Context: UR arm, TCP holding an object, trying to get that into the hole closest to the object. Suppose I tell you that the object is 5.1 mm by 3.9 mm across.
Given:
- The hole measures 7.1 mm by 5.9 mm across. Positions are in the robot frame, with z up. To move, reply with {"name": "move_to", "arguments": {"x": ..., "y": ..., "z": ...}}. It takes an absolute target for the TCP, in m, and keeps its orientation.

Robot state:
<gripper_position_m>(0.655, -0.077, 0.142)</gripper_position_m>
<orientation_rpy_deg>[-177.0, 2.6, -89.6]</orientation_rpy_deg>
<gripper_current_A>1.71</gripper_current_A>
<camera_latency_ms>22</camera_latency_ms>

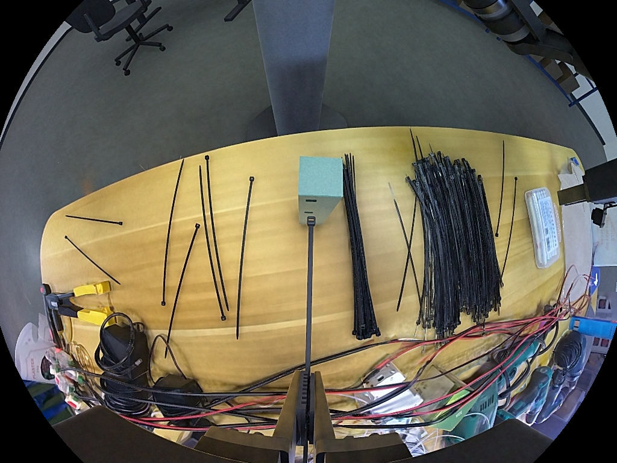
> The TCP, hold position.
{"name": "move_to", "arguments": {"x": 0.655, "y": -0.077, "z": 0.142}}
